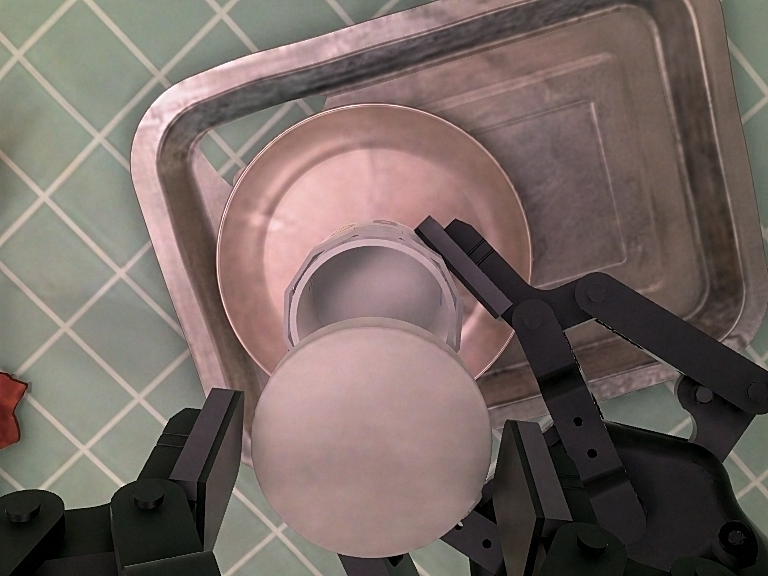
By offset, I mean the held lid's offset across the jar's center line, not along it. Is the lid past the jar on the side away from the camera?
Yes
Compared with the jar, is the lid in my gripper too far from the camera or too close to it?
It's too far from the camera.
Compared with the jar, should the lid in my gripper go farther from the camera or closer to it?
It should go closer to the camera.
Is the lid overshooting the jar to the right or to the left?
right
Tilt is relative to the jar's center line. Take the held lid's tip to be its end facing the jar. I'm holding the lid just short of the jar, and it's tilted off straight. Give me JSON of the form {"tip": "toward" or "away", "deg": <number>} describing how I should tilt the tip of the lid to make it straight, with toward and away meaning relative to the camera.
{"tip": "toward", "deg": 3}
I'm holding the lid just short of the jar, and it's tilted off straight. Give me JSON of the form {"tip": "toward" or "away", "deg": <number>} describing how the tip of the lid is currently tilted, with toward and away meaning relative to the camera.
{"tip": "away", "deg": 3}
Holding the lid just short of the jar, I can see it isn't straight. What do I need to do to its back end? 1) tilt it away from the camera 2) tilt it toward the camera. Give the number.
1
